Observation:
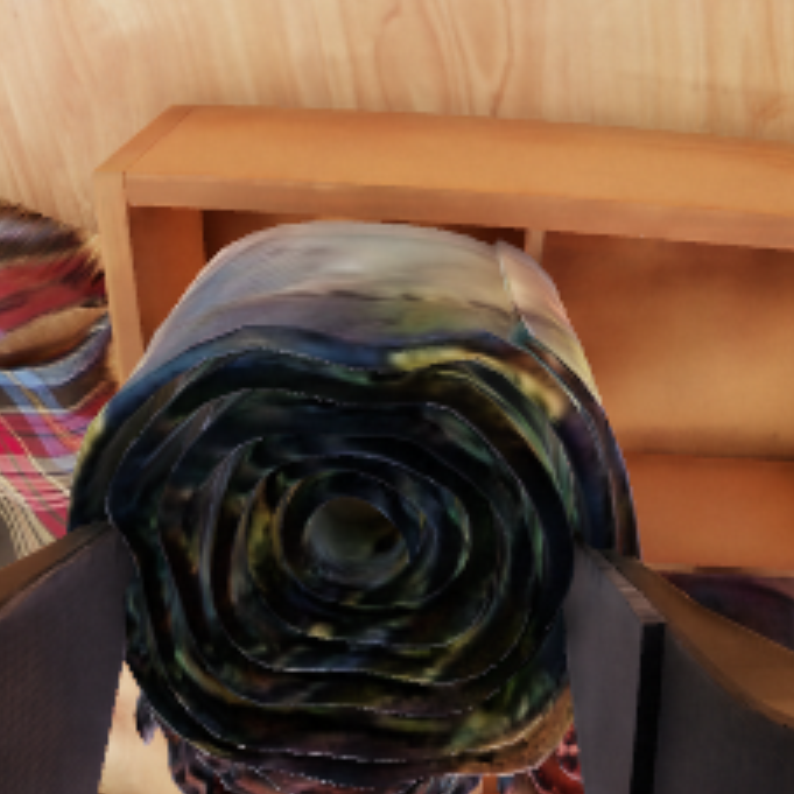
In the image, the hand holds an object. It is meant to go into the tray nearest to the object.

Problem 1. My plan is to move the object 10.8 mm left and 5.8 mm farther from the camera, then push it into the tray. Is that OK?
No. Swing the object's rear end 3° left and 10° farther from the camera, pivoting on its leading end. Then make that move, and slide it straight in.

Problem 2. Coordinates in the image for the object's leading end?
(373, 413)

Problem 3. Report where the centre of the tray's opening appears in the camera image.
(325, 391)

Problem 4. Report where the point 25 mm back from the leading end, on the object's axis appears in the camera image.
(366, 474)

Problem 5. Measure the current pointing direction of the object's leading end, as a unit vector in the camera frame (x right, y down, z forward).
[0.04, -0.33, 0.94]

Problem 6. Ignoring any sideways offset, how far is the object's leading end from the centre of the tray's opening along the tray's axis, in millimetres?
10.3 mm

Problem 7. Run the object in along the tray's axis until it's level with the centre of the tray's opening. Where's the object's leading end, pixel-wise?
(381, 386)
